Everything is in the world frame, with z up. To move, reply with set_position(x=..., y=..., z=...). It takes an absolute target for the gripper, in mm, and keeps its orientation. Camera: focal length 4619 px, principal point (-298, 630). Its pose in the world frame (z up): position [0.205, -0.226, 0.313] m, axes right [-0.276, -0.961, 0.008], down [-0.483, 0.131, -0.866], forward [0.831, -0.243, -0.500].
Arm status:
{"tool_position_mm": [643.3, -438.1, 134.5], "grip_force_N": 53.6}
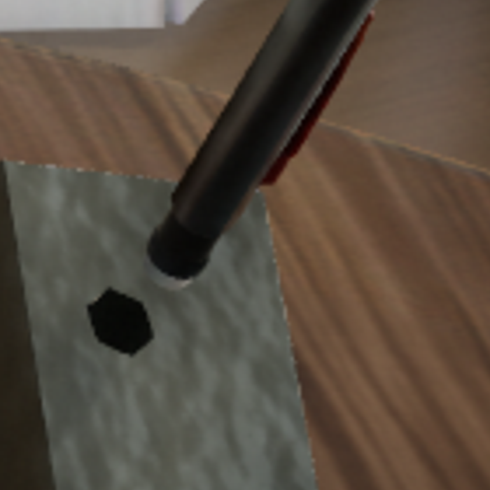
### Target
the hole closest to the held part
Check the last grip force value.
53.6 N
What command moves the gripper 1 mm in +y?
set_position(x=643.3, y=-437.1, z=134.5)
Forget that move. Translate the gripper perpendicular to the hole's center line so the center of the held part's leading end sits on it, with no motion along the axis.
set_position(x=642.1, y=-437.2, z=133.8)
